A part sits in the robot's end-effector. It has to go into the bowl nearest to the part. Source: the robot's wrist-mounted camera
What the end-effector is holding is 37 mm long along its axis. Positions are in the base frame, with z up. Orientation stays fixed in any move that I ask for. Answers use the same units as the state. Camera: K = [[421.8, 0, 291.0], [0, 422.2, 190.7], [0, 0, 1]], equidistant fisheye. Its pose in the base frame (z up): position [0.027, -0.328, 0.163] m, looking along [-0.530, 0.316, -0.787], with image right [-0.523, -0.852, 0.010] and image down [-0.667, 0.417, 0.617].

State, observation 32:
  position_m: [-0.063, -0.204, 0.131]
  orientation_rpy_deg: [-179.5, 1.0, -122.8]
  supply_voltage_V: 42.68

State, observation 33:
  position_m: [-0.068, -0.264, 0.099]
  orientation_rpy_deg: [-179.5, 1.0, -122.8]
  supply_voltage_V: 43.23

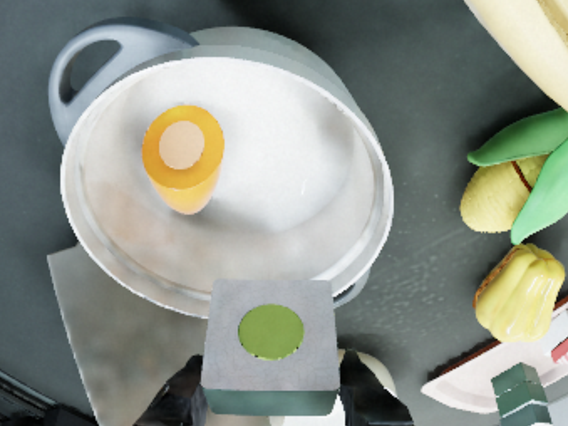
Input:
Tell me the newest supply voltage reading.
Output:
43.23 V
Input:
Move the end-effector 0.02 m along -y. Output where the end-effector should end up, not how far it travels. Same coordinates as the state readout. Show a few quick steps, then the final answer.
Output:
Now at [-0.068, -0.264, 0.099]
Move by [0.000, -0.020, 0.000]
x: -0.068 + 0.000 = -0.068
y: -0.264 - 0.020 = -0.284
z: 0.099 + 0.000 = 0.099
=> [-0.068, -0.284, 0.099]
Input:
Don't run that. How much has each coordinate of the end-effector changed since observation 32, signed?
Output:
[-0.005, -0.060, -0.032]
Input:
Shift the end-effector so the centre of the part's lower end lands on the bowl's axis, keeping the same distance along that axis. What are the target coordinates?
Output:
[-0.046, -0.257, 0.099]
